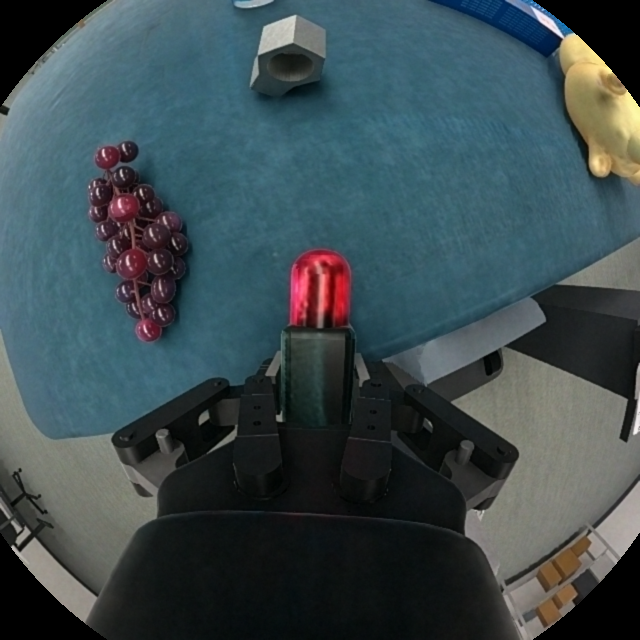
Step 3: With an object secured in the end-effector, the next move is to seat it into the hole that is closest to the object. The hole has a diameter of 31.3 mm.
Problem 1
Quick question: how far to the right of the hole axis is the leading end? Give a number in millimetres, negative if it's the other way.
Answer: 21.7
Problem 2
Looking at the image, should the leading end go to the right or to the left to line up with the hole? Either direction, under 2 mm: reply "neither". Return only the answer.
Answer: Left
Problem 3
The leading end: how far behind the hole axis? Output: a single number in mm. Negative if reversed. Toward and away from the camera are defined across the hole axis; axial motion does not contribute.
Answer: -4.7
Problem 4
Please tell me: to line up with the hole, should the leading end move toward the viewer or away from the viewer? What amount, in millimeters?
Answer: 4.7 mm away
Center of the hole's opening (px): (290, 67)
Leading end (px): (322, 250)
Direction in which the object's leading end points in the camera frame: [0.03, -0.99, -0.13]
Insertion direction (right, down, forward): [0.01, -0.99, -0.14]
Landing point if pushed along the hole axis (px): (323, 63)
